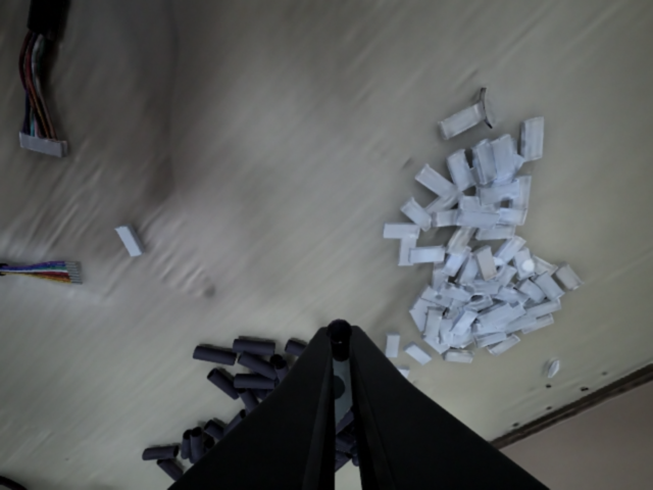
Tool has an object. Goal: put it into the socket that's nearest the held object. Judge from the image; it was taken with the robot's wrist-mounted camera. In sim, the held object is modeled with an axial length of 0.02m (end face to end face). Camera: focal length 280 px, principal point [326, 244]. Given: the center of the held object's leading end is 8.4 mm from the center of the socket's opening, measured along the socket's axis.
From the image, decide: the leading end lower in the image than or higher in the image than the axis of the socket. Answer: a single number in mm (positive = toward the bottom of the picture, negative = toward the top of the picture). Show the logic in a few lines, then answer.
Leading end at [340, 350], socket at [332, 384]
Gap along the axis ≈ 8.4 mm
Pushed straight in, it lands at [340, 356]
Its miss has a component of 28.4 px toward the top of the picture
Scale that way ≈ 3.35 px/mm
Offset = 28.4 / 3.35 = 8.5 mm
Answer: -8.5
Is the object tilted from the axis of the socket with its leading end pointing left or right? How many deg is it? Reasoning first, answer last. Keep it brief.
Leading end at [340, 350]
20 mm back along its center line: [339, 331]
If it were straight, that would be at [340, 333]
The difference has a component of 1.2 px left
At about 4.06 px/mm, that's 1.2 / 4.06 = 0.3 mm
Its tail end leans asin(0.3 / 20) = 1° that way, so its leading end points right
Answer: right, 1°
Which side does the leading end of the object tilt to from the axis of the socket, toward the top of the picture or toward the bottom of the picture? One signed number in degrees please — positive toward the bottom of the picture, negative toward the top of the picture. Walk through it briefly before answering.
Leading end at [340, 350]
20 mm back along its center line: [339, 331]
If it were straight, that would be at [340, 333]
The difference has a component of 1.6 px toward the top of the picture
At about 4.11 px/mm, that's 1.6 / 4.11 = 0.4 mm
Its tail end leans asin(0.4 / 20) = 1° that way, so its leading end points toward the bottom of the picture
Answer: 1
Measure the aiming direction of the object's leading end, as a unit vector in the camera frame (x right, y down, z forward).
[0.06, 0.55, 0.83]
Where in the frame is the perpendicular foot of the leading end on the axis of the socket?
[331, 381]
